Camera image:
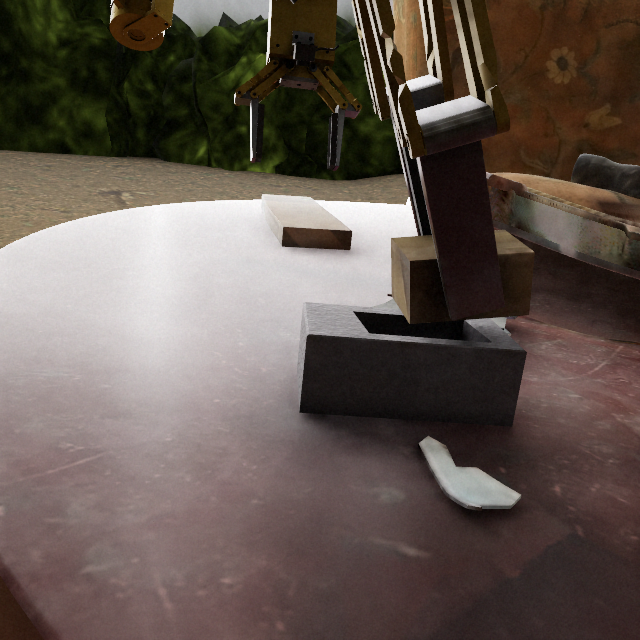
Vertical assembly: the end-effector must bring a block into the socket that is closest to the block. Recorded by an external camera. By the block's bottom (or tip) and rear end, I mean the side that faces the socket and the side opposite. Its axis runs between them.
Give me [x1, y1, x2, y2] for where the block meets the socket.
[270, 210, 600, 540]
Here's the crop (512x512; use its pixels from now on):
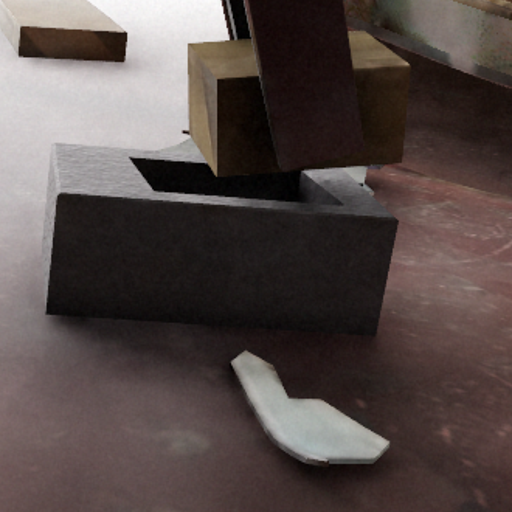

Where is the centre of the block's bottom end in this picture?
(290, 148)

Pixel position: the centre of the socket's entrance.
(232, 180)

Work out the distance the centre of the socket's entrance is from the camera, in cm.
28.0 cm

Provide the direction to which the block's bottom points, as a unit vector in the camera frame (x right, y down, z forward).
[0.06, 0.90, 0.44]

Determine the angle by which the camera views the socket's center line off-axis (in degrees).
74

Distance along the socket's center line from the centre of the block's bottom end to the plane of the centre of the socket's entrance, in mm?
9 mm

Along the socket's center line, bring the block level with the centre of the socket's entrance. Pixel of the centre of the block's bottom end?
(285, 177)

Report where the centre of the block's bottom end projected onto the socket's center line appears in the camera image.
(236, 150)

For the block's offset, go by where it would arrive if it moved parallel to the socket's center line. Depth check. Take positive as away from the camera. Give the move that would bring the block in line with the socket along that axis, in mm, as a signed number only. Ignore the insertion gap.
-12

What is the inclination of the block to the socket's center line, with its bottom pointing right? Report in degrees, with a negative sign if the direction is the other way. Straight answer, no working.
7

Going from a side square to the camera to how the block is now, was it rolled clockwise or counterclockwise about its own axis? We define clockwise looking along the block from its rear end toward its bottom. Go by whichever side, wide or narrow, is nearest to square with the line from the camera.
Counterclockwise

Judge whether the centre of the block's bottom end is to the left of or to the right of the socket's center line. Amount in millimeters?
14 mm right

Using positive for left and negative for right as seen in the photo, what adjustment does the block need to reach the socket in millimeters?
+14 mm

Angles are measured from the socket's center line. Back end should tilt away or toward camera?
away
